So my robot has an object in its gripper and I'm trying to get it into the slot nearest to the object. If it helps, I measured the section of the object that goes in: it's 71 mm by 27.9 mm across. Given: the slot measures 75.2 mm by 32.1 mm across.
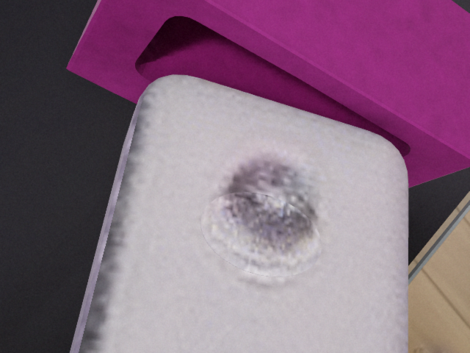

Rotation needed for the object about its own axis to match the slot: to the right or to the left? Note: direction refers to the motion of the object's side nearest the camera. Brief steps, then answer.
Across its leading end, its midline runs from [164, 90] to [367, 152]
Matched to the slot, that would run from [171, 79] to [355, 159]
So it's rolled about 11° to the left
Final answer: Right
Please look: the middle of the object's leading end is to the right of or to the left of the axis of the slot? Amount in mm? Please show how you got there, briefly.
Leading end at [270, 122], slot at [275, 109]
Gap along the axis ≈ 4.5 mm
Pushed straight in, it lands at [274, 108]
Its miss has a component of 1.3 px to the left
Scale that way ≈ 3.71 px/mm
Offset = 1.3 / 3.71 = 0.4 mm
Final answer: Left, 0.4 mm
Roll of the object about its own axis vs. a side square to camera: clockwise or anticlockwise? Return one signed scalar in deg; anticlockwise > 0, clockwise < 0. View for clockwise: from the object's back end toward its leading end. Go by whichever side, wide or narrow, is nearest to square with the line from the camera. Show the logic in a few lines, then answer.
Across its leading end, its midline runs from [164, 90] to [367, 152]
Square to the camera, that would run from [162, 109] to [380, 136]
So it's rolled about 18° clockwise
Final answer: -18
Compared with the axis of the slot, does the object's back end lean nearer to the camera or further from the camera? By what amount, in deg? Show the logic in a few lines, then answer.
If it were straight, the object would be seen about 59° from end-on
It's seen about 59° from end-on
Its back end leans 59 - 59 = 0°
Final answer: 0°
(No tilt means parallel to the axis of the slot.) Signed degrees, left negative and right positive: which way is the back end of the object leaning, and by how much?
+6°
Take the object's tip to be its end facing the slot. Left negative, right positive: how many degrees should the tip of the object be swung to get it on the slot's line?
6°
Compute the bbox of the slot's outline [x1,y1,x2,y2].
[129, 7, 421, 181]
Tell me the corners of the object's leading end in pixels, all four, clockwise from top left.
[174, 65], [391, 133], [346, 168], [155, 112]
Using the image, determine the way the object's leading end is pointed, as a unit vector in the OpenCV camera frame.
[0.14, -0.89, 0.42]
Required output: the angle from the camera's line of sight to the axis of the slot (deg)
57°
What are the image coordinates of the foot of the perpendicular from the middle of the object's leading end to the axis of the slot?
[271, 123]
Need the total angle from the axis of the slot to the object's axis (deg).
6°
